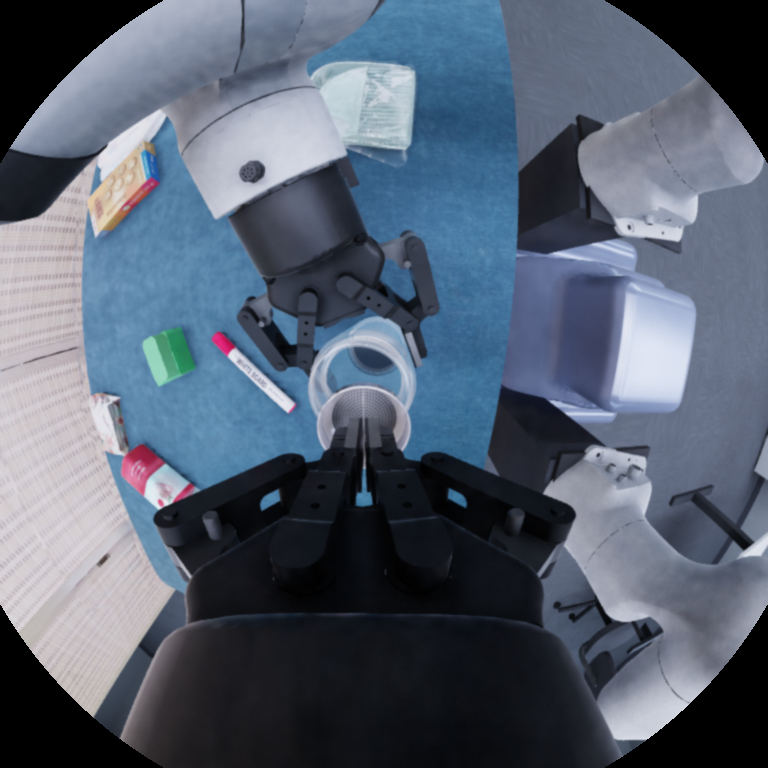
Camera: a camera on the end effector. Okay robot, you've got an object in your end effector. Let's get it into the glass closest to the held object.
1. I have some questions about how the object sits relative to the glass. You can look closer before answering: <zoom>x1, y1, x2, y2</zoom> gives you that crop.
<zoom>270, 320, 510, 560</zoom>
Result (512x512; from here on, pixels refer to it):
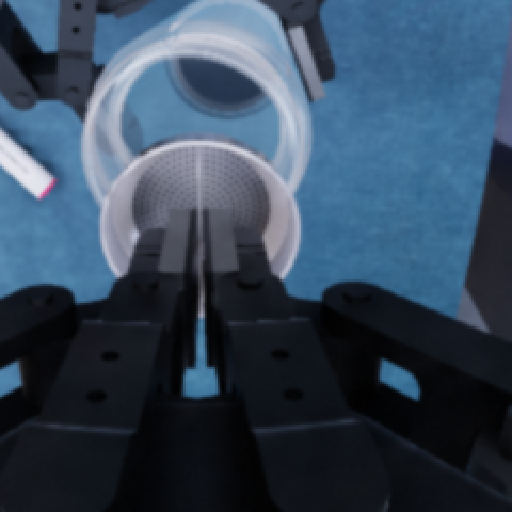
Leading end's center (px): (200, 209)
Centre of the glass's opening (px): (189, 157)
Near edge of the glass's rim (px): (219, 61)
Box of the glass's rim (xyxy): [91, 58, 290, 248]
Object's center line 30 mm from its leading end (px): (198, 267)
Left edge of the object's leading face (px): (126, 189)
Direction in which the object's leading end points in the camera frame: [-0.04, -0.34, 0.94]
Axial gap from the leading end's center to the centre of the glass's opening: 5.7 mm
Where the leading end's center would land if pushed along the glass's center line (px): (203, 202)
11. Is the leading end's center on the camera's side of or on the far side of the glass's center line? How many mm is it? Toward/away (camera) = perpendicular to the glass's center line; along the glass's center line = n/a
Far side, 11.3 mm
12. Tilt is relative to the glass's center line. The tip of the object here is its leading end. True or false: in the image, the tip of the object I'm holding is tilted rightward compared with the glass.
False
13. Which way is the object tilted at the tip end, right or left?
Left
